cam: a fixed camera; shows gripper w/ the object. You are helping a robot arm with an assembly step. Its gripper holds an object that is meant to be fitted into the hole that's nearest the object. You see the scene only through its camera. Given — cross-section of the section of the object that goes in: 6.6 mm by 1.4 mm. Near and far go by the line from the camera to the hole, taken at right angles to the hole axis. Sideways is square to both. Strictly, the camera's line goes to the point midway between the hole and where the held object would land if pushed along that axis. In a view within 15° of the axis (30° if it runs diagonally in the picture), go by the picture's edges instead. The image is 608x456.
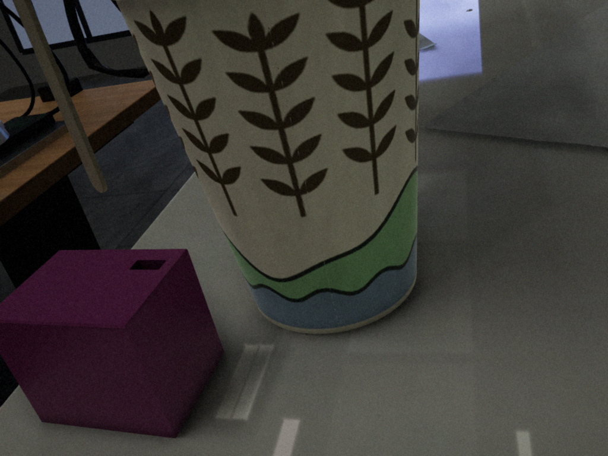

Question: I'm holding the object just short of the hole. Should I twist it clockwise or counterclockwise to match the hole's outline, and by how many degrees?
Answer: Counterclockwise, 26 degrees.
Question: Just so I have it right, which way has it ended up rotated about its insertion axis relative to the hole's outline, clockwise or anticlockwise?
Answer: Clockwise
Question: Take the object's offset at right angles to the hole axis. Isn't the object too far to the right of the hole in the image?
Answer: No
